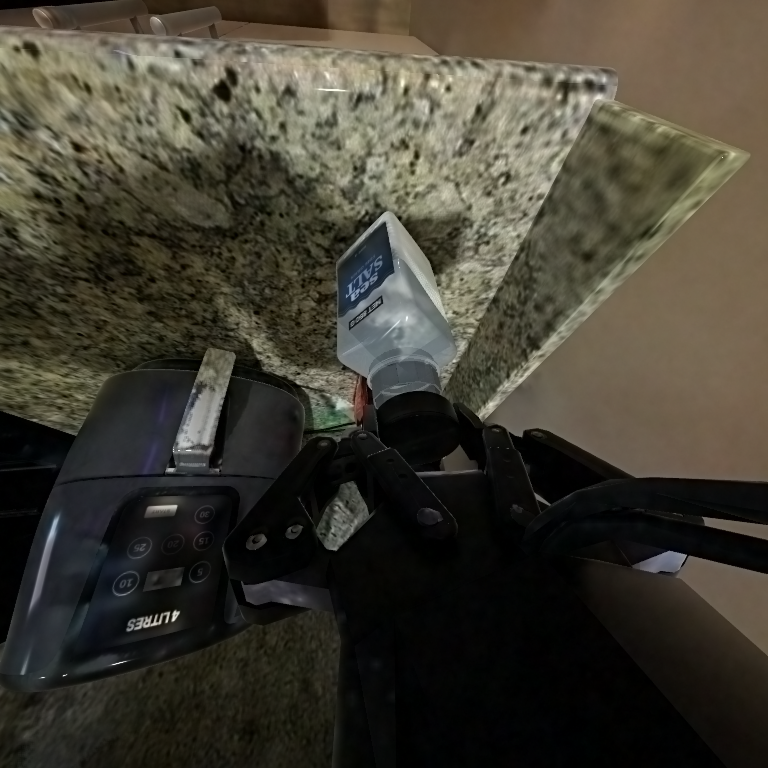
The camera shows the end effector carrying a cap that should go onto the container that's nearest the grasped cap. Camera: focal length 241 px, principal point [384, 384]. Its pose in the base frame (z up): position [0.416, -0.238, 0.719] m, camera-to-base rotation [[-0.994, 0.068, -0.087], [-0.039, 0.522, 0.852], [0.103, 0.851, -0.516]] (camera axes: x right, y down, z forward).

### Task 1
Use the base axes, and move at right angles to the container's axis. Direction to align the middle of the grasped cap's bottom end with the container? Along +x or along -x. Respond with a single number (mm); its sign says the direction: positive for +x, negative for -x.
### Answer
+2.0

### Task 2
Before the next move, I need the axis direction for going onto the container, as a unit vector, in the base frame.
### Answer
[0.00, 0.00, -1.00]

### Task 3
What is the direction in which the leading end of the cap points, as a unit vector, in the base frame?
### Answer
[-0.05, 0.27, -0.96]

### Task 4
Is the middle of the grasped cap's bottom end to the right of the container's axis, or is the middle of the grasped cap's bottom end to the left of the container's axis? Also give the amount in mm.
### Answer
2.1 mm right

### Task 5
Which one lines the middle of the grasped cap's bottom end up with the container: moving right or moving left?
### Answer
left

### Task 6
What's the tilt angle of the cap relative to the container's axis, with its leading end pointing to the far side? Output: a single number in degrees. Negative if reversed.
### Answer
+16

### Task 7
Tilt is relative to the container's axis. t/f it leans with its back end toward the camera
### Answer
true
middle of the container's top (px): [407, 399]
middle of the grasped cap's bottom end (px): [414, 419]
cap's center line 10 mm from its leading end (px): [416, 431]

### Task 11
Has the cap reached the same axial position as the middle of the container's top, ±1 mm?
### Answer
no
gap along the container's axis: 15.3 mm
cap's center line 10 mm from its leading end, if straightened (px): [416, 433]
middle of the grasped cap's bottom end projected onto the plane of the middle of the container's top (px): [410, 399]
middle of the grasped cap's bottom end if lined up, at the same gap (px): [411, 419]
